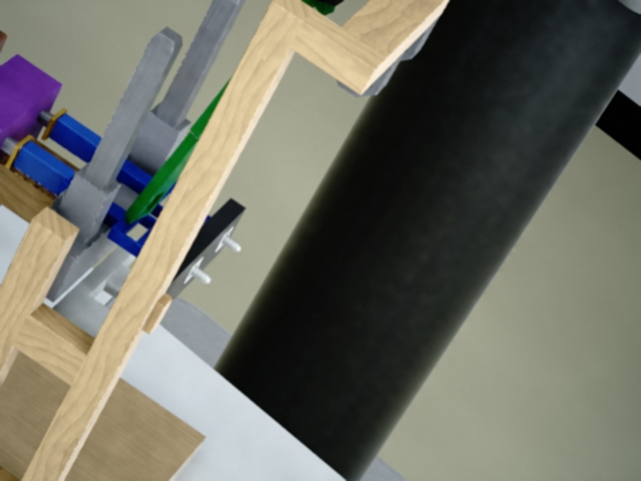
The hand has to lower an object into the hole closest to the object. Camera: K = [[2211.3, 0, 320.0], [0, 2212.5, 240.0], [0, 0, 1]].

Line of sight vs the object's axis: 53 degrees
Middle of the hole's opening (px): [139, 226]
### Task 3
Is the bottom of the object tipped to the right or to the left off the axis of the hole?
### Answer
Left
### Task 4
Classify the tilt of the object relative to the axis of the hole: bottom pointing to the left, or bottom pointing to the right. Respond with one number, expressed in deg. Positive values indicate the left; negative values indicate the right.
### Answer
9
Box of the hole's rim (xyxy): [122, 213, 156, 241]
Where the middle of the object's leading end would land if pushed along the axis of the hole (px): [130, 222]
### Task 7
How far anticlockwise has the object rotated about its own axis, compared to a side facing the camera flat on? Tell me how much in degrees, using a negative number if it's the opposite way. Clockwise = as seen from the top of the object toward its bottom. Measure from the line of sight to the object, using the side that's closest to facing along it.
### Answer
-16
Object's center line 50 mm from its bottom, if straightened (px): [179, 128]
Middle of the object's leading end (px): [132, 219]
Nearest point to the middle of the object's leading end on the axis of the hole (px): [141, 224]
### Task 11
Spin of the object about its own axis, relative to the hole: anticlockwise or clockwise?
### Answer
Clockwise
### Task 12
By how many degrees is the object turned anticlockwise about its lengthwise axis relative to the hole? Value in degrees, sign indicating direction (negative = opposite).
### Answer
-11
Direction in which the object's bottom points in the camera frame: [-0.55, 0.62, 0.57]
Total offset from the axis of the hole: 4 mm
